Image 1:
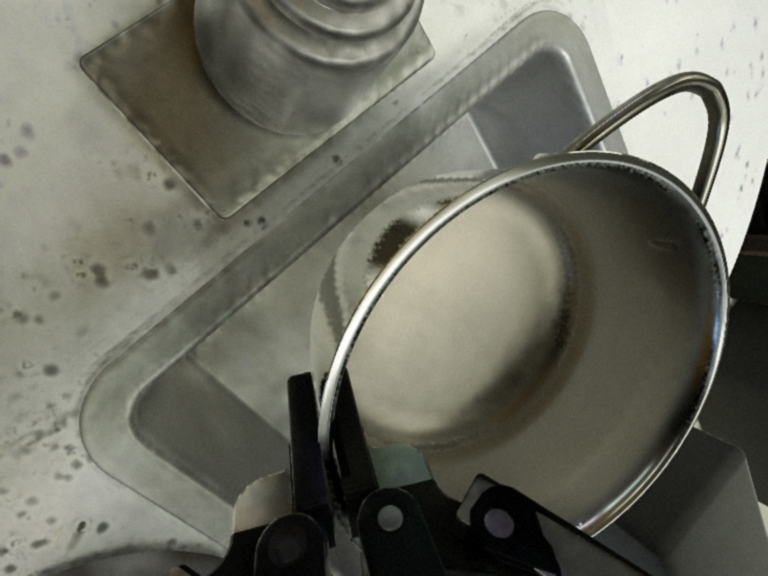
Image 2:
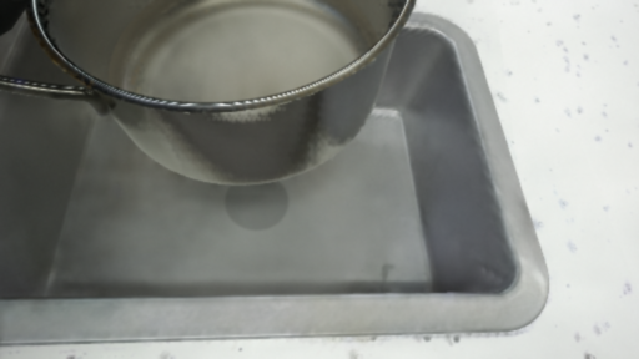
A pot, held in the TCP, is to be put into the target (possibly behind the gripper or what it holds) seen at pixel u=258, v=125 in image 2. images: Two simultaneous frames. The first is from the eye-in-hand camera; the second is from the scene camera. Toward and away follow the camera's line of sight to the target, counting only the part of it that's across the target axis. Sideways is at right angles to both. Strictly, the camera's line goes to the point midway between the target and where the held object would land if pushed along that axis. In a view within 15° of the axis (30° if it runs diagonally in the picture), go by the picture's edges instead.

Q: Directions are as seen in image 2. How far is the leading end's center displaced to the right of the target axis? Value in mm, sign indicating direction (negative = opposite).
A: -3.4
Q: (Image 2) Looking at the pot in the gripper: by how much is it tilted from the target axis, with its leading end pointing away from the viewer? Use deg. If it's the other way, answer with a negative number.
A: 1
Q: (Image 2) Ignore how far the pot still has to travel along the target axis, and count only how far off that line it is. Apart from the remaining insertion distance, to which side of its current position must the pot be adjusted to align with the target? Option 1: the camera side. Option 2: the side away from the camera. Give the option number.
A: 1
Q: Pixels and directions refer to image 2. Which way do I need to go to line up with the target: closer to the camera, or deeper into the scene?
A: Closer to the camera.
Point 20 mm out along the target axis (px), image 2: (260, 97)
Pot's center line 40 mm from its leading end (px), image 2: (238, 10)
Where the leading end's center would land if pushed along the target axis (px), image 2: (252, 92)
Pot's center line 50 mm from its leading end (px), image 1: (528, 380)
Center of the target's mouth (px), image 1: (467, 338)
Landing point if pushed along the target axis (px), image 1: (440, 314)
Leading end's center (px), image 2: (252, 80)
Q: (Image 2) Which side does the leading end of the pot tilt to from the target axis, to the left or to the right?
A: Right
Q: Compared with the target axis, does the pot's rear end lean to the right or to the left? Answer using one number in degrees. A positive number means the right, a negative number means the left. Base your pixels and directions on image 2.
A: -8
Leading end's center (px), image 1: (450, 319)
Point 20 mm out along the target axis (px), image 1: (496, 353)
